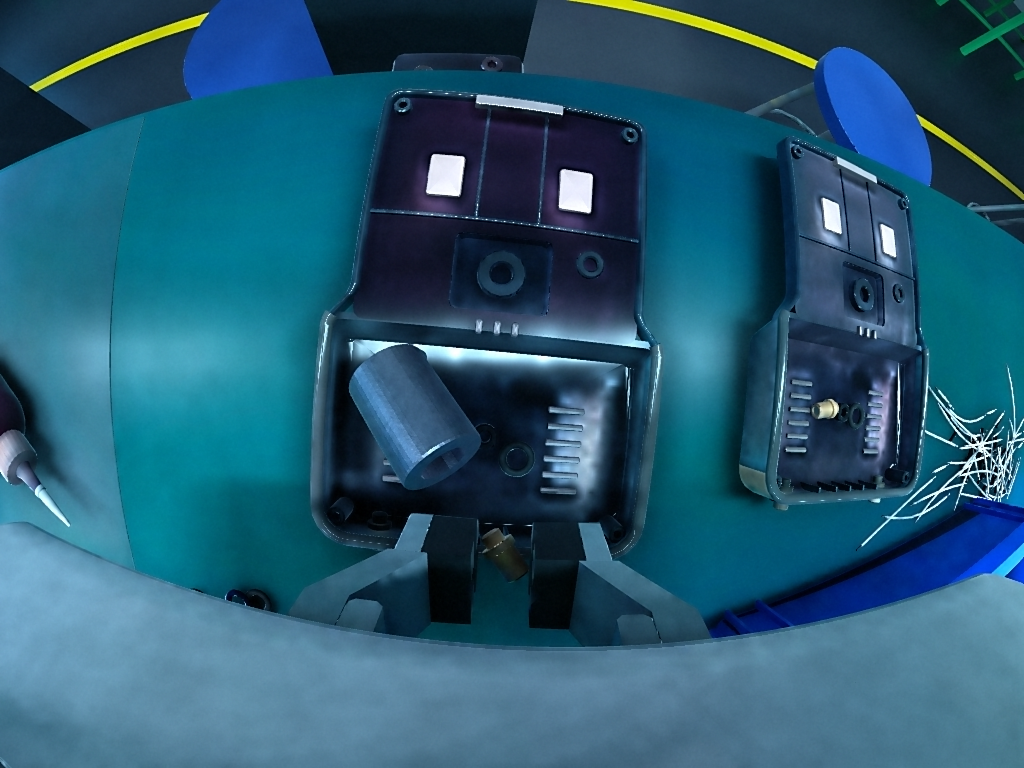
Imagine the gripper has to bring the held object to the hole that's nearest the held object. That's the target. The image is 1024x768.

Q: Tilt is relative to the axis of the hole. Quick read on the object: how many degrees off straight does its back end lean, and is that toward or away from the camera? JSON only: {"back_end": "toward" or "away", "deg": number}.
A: {"back_end": "away", "deg": 14}
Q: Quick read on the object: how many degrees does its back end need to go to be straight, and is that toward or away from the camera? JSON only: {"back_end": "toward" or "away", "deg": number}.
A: {"back_end": "toward", "deg": 14}
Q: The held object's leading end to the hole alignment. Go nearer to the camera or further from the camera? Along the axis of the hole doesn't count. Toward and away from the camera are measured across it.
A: Further
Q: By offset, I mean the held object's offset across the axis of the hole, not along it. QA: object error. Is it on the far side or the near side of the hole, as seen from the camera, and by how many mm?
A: Near side, 2 mm
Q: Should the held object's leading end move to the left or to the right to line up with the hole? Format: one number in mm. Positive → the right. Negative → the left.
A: 0
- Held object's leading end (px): (488, 532)
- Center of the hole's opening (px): (443, 463)
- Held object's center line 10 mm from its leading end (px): (513, 569)
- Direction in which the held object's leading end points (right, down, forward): [-0.55, -0.82, 0.15]
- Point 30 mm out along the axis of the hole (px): (517, 569)
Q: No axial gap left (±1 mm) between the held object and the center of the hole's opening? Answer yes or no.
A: No
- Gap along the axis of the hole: 20 mm
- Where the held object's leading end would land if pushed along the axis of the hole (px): (441, 462)
